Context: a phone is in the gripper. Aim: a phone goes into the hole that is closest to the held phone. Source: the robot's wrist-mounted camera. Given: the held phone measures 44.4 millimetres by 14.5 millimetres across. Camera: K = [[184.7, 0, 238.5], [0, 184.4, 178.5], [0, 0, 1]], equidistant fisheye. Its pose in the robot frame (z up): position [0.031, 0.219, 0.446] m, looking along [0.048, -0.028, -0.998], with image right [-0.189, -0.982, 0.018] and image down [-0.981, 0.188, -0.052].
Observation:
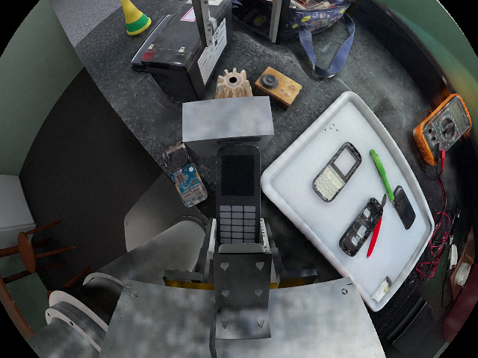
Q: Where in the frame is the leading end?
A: [238, 146]
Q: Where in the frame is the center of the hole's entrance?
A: [238, 140]
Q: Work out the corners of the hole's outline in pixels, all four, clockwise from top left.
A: [214, 140], [263, 136], [260, 141], [216, 144]
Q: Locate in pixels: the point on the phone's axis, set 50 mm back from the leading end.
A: [238, 195]
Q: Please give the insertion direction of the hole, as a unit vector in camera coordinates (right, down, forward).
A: [-0.08, -1.00, 0.05]
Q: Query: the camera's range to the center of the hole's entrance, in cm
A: 18.7 cm
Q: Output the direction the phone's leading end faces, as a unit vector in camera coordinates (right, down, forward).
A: [0.01, -1.00, 0.05]
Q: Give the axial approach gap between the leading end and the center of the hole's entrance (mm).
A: 5 mm
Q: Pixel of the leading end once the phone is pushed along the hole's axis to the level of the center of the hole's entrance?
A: [238, 141]
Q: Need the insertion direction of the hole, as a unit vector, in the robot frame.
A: [0.99, -0.11, 0.00]
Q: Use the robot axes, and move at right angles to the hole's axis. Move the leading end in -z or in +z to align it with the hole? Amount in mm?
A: Hard to tell from this view: somewhere between 9 mm -z and 7 mm +z. A closer look or another angle would help.
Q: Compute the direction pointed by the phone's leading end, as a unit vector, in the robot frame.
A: [0.98, -0.19, 0.00]
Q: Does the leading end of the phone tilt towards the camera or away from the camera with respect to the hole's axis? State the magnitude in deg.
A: 0°
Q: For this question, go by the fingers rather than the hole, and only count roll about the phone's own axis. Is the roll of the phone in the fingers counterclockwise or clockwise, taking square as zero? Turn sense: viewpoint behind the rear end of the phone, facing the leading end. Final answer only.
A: Counterclockwise
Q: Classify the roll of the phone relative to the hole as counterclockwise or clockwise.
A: Counterclockwise
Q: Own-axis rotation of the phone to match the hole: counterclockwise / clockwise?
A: Clockwise
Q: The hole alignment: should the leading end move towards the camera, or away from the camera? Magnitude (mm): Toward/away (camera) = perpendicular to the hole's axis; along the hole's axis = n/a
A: Can't tell exactly from this view: probably between 11 mm towards and 5 mm away. I'd look again from closer, or from another side.
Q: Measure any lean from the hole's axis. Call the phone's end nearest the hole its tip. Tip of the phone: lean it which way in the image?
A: Left
